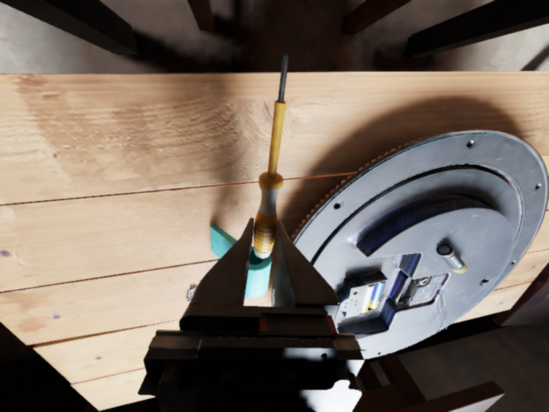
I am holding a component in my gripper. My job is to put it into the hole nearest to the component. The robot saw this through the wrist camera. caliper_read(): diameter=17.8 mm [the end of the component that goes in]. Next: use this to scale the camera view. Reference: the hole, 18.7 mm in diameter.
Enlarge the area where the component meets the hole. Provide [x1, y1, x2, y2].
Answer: [200, 180, 300, 280]
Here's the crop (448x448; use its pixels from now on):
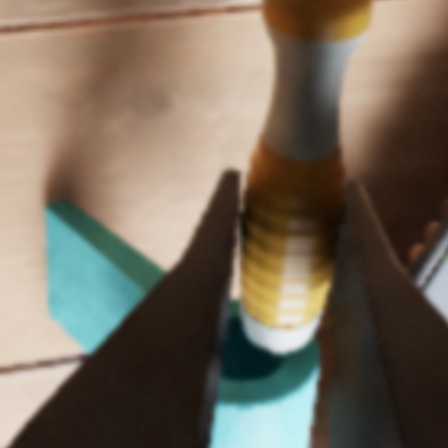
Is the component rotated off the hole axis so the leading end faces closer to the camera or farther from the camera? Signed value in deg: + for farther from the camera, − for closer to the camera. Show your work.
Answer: Leading end at (278, 331)
50 mm back along its center line: (302, 125)
If it were straight, that would be at (302, 98)
The difference has a component of 22.7 px closer to the camera
At about 2.57 px/mm, that's 22.7 / 2.57 = 8.8 mm
Its back end leans asin(8.8 / 50) = 10° that way, so its leading end points farther from the camera
Final answer: +10
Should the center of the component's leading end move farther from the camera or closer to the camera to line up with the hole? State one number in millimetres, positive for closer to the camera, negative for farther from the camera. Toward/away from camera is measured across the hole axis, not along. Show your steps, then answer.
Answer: Leading end at (278, 331), hole at (241, 347)
Gap along the axis ≈ 4.2 mm
Pushed straight in, it lands at (276, 348)
Its miss has a component of 2.0 px farther from the camera
Scale that way ≈ 3.43 px/mm
Offset = 2.0 / 3.43 = 0.6 mm
Final answer: +0.6
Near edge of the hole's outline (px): (237, 381)
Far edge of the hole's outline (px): (245, 316)
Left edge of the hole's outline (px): (194, 343)
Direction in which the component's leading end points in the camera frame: [-0.12, 0.81, 0.58]
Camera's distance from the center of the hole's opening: 17.8 cm
